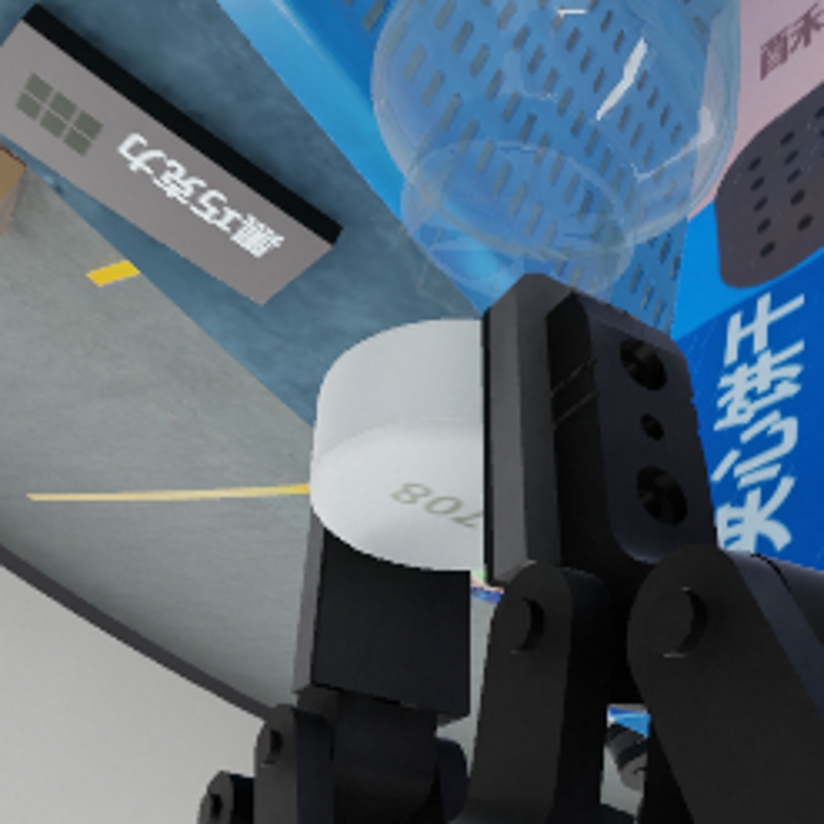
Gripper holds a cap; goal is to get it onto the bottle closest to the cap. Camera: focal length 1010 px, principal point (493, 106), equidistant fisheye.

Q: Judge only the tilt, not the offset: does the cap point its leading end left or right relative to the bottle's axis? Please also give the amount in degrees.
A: 14 degrees left

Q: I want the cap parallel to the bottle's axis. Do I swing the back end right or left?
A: Left
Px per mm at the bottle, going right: 7.4
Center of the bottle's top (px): (503, 270)
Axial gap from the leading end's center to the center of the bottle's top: 18.3 mm
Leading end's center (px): (459, 401)
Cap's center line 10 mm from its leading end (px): (459, 466)
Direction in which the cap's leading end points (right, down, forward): [-0.02, -0.62, 0.79]
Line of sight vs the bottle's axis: 52 degrees
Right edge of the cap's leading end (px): (592, 413)
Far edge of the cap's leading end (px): (441, 471)
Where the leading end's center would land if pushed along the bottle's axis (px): (492, 293)

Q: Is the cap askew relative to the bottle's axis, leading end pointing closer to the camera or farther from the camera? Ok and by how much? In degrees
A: 6 degrees farther

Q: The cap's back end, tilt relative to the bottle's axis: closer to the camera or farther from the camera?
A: Closer
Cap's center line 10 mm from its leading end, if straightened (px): (439, 466)

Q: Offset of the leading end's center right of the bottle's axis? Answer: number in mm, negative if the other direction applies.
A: -0.5

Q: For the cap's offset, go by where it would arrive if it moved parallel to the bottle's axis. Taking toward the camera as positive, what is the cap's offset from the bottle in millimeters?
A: -5.7 mm
